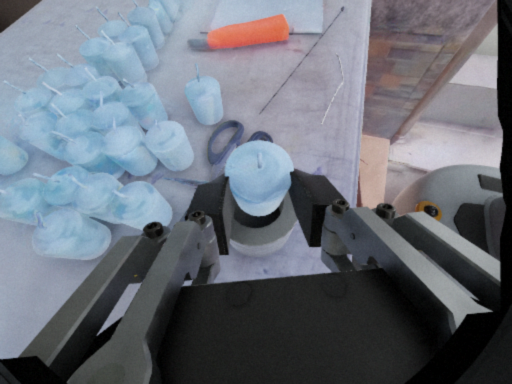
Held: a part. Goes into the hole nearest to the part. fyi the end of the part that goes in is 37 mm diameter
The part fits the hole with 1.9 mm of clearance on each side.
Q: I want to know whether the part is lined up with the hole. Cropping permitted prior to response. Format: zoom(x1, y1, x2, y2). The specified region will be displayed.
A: zoom(160, 110, 310, 260)
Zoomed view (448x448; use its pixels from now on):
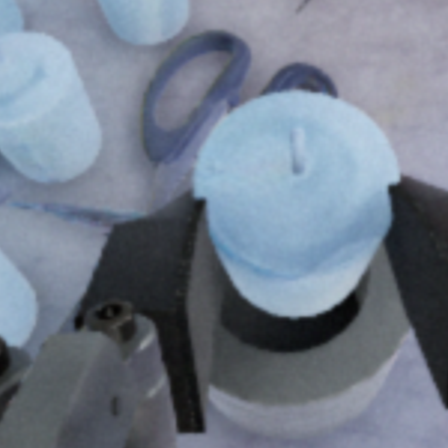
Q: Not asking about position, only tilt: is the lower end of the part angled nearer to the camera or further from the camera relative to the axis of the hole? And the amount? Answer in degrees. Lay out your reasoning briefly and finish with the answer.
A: Lower end at x=295, y=252
50 mm back along its center line: x=297, y=152
If it were straight, that would be at x=289, y=132
The difference has a component of 19.1 px nearer to the camera
At about 4.96 px/mm, that's 19.1 / 4.96 = 3.9 mm
Its tail end leans asin(3.9 / 50) = 4° that way, so its lower end points further from the camera
Answer: 4° further
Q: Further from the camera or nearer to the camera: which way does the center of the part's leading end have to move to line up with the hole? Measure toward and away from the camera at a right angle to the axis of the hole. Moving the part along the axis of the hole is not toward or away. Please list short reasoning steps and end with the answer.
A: Lower end at x=295, y=252, hole at x=286, y=271
Gap along the axis ≈ 3.6 mm
Pushed straight in, it lands at x=295, y=258
Its miss has a component of 12.4 px further from the camera
Scale that way ≈ 3.74 px/mm
Offset = 12.4 / 3.74 = 3.3 mm
Answer: Nearer
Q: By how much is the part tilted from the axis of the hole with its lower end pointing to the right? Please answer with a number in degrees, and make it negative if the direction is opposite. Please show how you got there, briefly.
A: Lower end at x=295, y=252
50 mm back along its center line: x=297, y=152
If it were straight, that would be at x=289, y=132
The difference has a component of 6.0 px to the right
At about 5.9 px/mm, that's 6.0 / 5.9 = 1.0 mm
Its tail end leans asin(1.0 / 50) = 1° that way, so its lower end points to the left
Answer: -1
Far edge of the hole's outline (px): x=281, y=197
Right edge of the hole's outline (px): x=369, y=265
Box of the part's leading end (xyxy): [226, 190, 363, 319]
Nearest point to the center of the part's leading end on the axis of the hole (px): x=285, y=265
